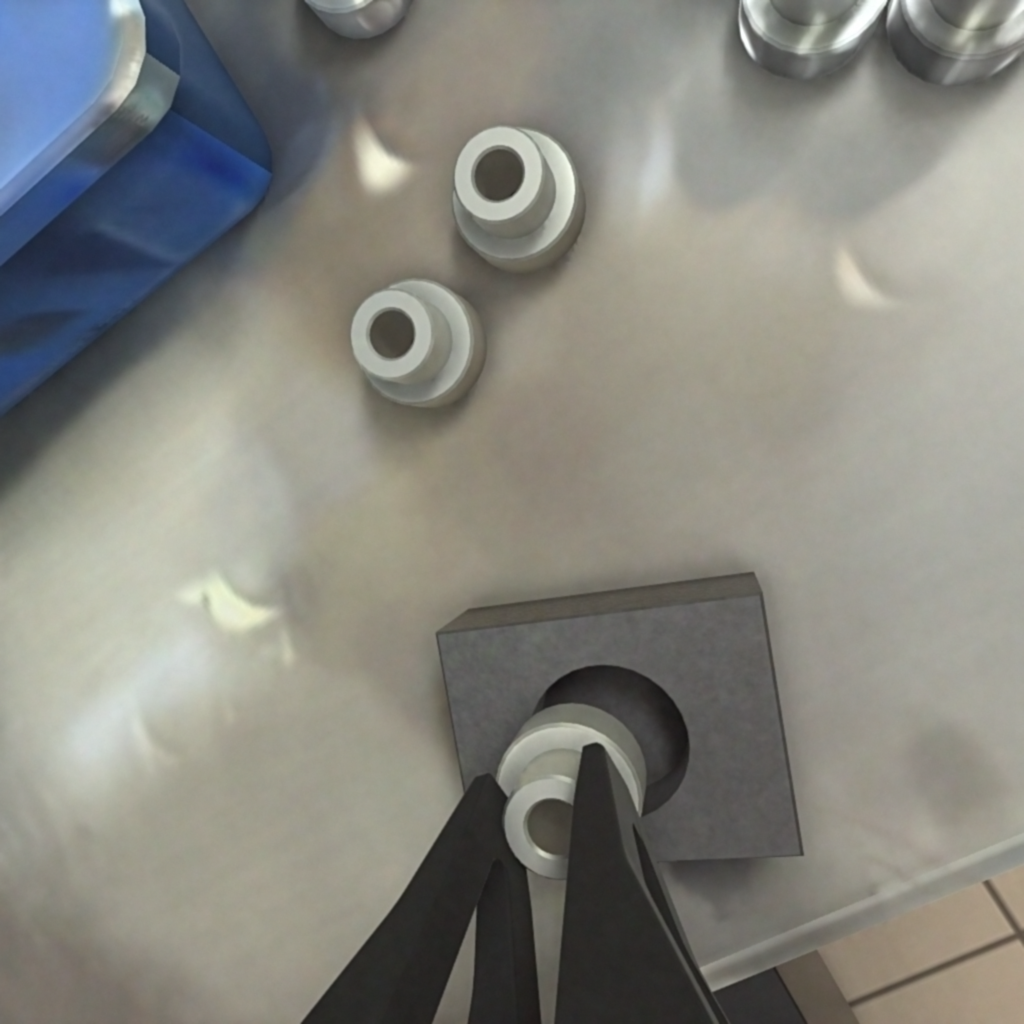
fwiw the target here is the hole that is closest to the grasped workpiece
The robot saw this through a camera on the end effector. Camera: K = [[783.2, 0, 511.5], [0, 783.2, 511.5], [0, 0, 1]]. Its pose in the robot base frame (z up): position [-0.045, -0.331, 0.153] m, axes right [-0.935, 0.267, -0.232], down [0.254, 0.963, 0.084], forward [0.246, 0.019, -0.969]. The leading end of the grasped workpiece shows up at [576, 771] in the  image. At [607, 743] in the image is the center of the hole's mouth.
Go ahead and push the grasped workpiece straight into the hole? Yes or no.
No. Shift the grasped workpiece 4 mm to the right and 7 mm nearer to the camera. Then slide it straight in.
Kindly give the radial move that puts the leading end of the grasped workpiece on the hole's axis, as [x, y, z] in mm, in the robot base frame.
[-7.7, -3.9, 0.0]
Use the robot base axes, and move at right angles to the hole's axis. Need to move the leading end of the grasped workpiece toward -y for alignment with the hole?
Yes
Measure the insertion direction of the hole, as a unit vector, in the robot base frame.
[0.00, 0.00, -1.00]
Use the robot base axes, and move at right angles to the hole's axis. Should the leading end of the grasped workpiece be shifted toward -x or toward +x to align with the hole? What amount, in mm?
-x, 8 mm
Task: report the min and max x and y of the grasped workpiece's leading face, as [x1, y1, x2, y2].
[509, 704, 646, 837]
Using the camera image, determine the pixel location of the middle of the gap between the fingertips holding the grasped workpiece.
[549, 778]
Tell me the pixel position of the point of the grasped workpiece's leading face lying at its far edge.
[555, 832]
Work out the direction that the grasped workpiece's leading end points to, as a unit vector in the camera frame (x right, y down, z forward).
[0.23, -0.08, 0.97]
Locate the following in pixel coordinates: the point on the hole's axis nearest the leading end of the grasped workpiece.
[606, 746]
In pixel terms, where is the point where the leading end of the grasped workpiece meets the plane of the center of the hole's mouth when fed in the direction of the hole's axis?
[577, 767]
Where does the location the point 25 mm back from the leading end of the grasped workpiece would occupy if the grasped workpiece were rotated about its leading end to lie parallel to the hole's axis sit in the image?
[555, 826]
